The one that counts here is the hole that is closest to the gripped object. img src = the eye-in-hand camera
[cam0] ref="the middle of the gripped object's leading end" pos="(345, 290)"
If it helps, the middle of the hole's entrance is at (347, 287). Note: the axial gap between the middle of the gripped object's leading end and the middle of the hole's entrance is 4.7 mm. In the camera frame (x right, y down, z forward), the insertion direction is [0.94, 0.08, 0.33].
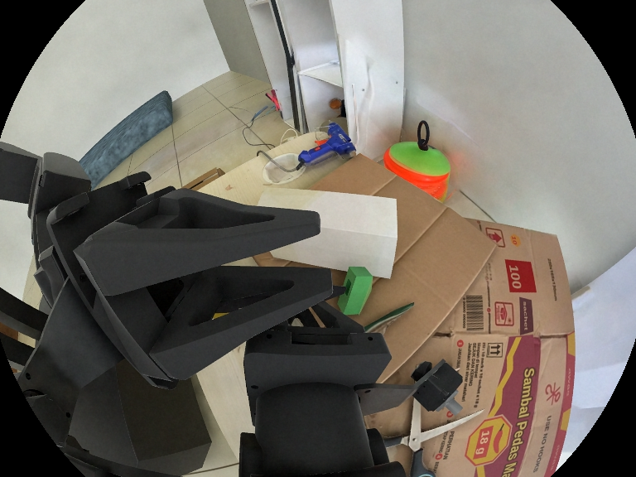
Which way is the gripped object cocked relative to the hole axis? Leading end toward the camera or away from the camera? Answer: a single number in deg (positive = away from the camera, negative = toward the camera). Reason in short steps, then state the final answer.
If it were straight, the gripped object would be seen about 63° from end-on
It's seen about 60° from end-on
Its tail end leans 63 - 60 = 3° toward the camera, so its leading end points away from the camera
Answer: 3
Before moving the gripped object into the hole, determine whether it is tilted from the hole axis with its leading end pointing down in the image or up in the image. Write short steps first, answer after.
Leading end at (345, 290)
50 mm back along its center line: (294, 296)
If it were straight, that would be at (293, 289)
The difference has a component of 6.6 px down in the image
At about 1.15 px/mm, that's 6.6 / 1.15 = 5.7 mm
Its tail end leans asin(5.7 / 50) = 7° that way, so its leading end points up in the image
Answer: Up
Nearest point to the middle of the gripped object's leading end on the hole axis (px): (343, 287)
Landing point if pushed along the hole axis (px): (349, 289)
